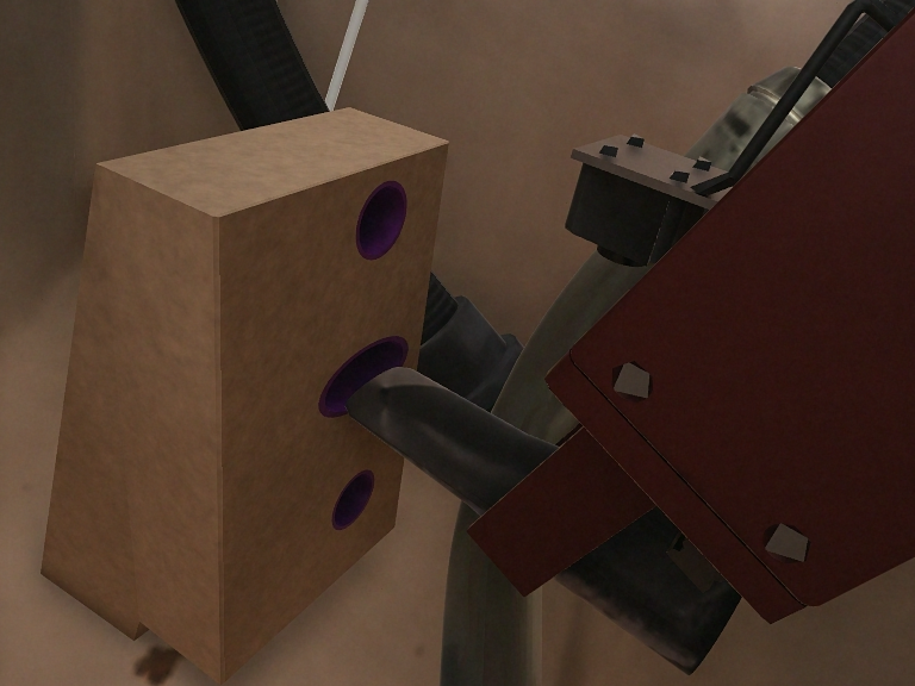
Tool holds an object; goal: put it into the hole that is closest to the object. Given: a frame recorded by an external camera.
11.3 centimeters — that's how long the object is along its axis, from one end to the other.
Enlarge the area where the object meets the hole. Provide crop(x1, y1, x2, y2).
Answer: crop(290, 206, 770, 686)
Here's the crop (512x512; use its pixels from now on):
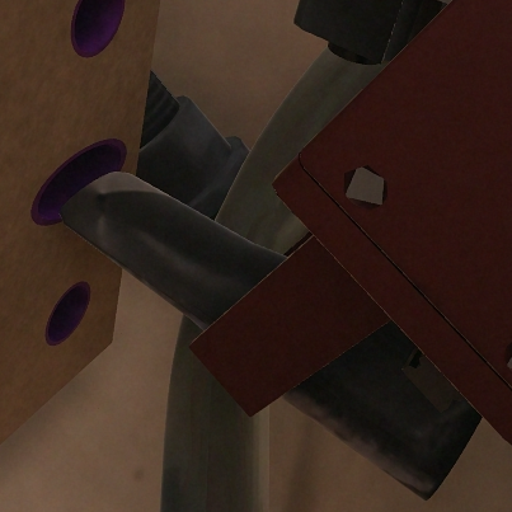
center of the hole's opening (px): [82, 180]
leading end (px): [90, 192]
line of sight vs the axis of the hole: 61 degrees
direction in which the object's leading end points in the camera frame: [-0.81, -0.49, 0.33]
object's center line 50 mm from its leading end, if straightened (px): [244, 271]
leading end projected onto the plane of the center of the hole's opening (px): [82, 188]
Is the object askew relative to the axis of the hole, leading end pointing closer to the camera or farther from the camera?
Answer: closer
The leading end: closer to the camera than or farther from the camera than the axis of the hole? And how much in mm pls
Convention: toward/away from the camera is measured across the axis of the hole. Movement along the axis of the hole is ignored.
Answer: farther, 2.4 mm
